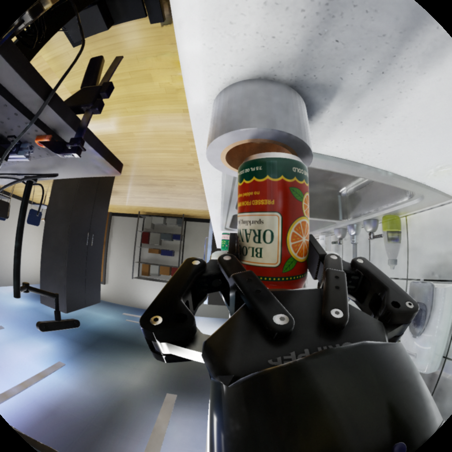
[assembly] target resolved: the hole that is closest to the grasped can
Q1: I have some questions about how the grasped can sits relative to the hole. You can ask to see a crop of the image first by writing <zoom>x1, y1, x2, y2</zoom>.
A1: <zoom>150, 50, 390, 290</zoom>
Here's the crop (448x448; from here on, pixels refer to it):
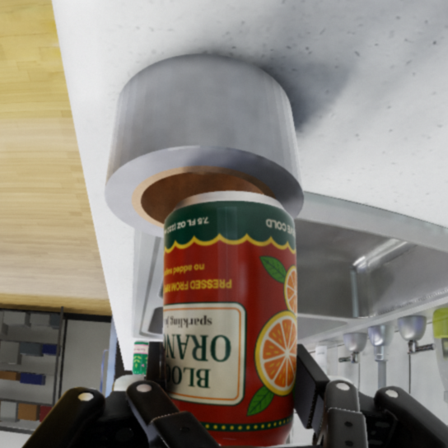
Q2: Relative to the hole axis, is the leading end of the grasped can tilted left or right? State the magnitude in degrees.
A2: left, 1°
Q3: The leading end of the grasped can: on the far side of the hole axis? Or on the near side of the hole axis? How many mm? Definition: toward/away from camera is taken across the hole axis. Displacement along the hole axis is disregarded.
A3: near side, 17.1 mm
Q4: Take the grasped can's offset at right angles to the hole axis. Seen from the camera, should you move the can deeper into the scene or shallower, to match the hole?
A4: Deeper
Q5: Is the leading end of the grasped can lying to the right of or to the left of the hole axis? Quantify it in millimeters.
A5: right, 11.6 mm
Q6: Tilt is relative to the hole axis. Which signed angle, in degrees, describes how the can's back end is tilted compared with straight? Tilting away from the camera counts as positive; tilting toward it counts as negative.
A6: +10°
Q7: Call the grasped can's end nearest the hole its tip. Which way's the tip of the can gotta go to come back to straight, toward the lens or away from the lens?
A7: Away
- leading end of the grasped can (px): [228, 208]
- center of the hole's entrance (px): [204, 206]
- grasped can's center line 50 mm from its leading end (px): [230, 321]
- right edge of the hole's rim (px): [266, 207]
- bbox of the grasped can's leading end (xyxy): [173, 189, 283, 223]
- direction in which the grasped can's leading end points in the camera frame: [0.02, -1.00, 0.00]
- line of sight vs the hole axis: 62°
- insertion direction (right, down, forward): [0.07, -0.98, 0.16]
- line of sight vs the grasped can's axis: 72°
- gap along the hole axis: 10.4 mm
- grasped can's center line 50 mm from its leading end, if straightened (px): [228, 319]
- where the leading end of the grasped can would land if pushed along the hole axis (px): [228, 189]
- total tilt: 10°
